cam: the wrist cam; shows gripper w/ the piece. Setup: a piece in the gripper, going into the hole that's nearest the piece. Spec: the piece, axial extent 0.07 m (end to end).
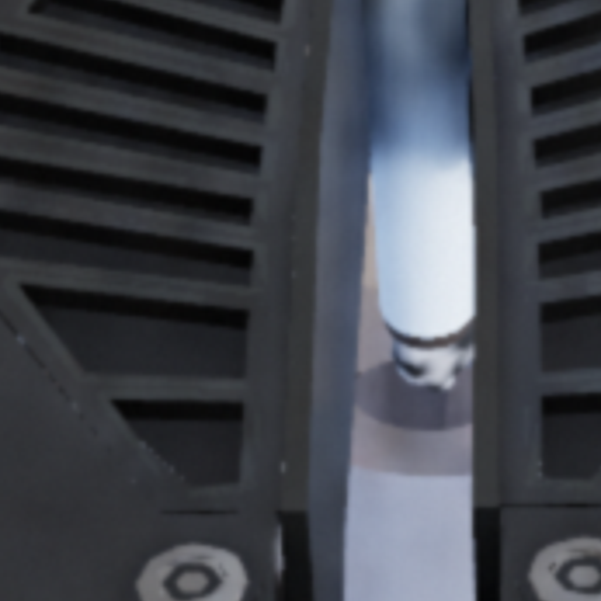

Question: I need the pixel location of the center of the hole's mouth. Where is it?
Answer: (425, 391)

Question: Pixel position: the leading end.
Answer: (431, 375)

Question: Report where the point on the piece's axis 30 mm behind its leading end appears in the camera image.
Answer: (416, 51)

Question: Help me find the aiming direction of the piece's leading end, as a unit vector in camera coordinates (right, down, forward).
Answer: [0.06, 0.77, 0.64]

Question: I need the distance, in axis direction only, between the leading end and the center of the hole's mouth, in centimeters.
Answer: 0.2 cm

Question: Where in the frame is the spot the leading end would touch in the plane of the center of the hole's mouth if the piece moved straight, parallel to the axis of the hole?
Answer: (430, 406)

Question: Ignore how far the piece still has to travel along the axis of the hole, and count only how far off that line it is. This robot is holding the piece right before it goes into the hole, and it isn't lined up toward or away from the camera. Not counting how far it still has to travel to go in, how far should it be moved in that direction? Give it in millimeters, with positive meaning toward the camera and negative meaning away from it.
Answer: -2 mm

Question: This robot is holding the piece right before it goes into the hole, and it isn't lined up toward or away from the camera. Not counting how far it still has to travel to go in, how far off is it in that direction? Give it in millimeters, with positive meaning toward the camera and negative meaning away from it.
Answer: +2 mm

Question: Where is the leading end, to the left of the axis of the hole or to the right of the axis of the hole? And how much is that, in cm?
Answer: 0.0 cm

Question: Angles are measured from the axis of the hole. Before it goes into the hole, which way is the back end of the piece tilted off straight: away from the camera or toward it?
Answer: The back end is tilted 18.3° toward the camera.

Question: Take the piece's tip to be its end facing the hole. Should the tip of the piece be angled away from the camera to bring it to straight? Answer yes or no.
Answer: no

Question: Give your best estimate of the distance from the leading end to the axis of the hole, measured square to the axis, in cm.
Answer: 0.2 cm
